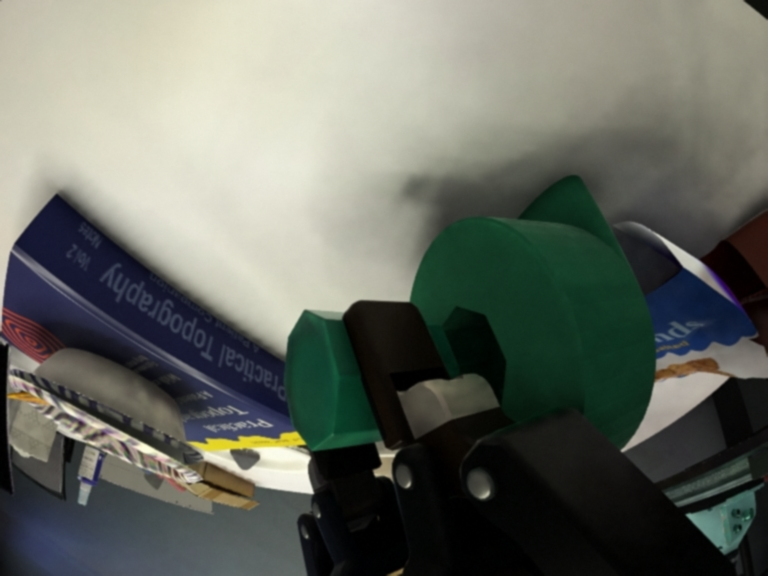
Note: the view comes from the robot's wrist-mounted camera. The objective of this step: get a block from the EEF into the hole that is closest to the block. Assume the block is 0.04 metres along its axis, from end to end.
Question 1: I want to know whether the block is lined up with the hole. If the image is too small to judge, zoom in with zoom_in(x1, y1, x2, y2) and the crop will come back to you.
zoom_in(210, 200, 540, 530)
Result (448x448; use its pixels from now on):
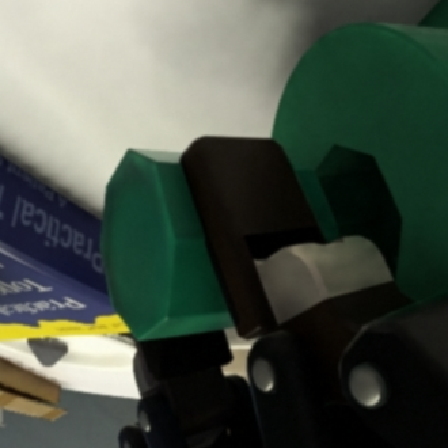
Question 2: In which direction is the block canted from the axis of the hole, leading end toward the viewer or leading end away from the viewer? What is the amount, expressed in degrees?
Away, 15 degrees
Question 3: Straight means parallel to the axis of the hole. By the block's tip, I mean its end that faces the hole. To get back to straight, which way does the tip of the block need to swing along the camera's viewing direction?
Toward the camera
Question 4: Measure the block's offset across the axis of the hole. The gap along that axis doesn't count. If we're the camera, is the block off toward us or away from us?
away from us
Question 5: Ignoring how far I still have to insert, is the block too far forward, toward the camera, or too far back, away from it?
It's too far back.
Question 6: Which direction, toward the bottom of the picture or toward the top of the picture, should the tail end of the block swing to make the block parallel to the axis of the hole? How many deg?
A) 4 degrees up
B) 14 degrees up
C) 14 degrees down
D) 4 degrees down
D
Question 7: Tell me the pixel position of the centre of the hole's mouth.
(348, 226)
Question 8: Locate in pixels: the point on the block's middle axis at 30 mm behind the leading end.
(170, 241)
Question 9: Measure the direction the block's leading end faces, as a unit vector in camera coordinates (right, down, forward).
[0.83, 0.10, 0.55]
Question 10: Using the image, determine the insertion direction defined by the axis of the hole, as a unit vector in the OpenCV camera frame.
[0.93, -0.04, 0.36]
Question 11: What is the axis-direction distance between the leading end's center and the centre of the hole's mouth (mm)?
13 mm
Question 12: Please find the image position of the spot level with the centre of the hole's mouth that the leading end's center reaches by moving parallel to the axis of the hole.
(327, 230)
